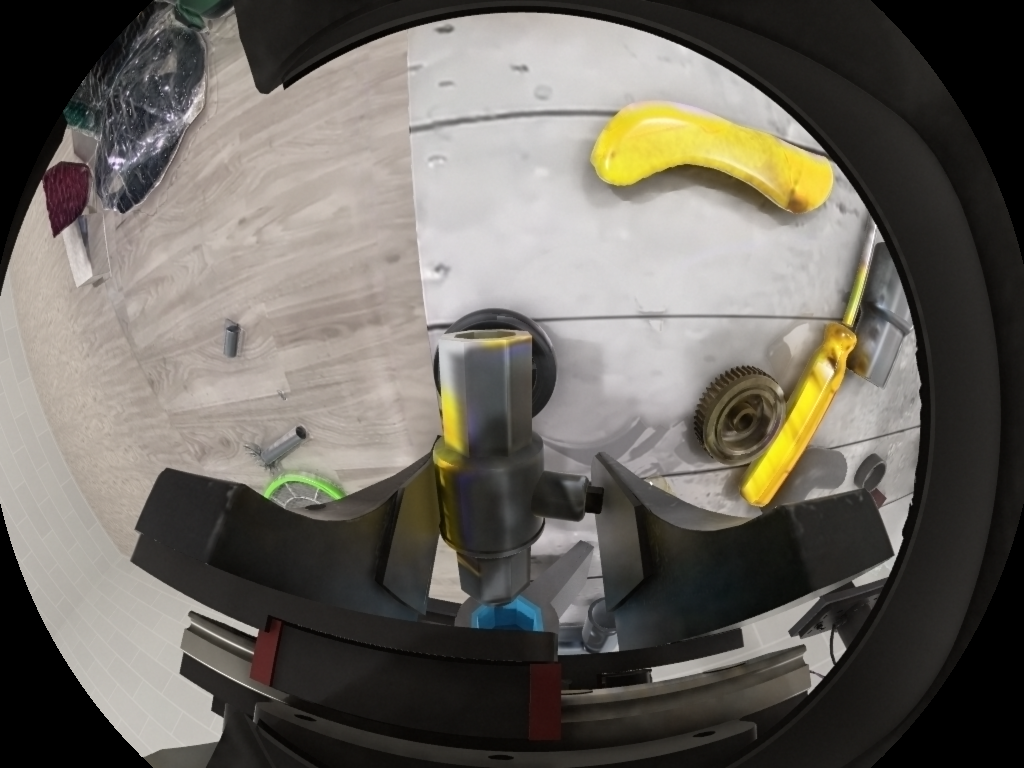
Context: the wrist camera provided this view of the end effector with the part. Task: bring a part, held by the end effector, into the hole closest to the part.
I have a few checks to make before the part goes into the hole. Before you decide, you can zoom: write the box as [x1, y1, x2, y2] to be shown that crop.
[250, 320, 680, 750]
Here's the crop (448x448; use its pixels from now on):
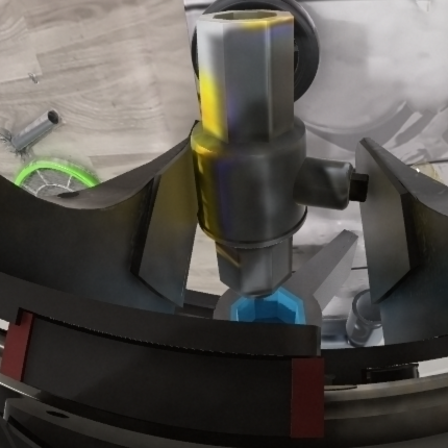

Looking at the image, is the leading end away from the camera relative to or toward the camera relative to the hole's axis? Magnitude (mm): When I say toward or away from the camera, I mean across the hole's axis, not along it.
Toward, 2.3 mm

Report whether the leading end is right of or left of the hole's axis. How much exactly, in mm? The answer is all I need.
Left, 5.0 mm

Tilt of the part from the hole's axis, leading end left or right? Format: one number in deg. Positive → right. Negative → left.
1

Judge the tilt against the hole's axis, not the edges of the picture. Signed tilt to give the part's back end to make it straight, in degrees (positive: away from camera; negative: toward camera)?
-9°

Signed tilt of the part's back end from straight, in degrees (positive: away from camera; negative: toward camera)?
+9°

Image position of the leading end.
(256, 281)

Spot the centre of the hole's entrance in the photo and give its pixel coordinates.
(267, 316)

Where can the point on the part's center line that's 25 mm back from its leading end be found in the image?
(254, 239)

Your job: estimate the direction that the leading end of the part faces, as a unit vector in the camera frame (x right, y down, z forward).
[0.01, 0.97, 0.23]

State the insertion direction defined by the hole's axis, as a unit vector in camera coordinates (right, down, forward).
[-0.01, 0.93, 0.38]

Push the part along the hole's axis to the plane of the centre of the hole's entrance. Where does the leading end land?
(258, 320)

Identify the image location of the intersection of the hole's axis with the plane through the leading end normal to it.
(267, 277)
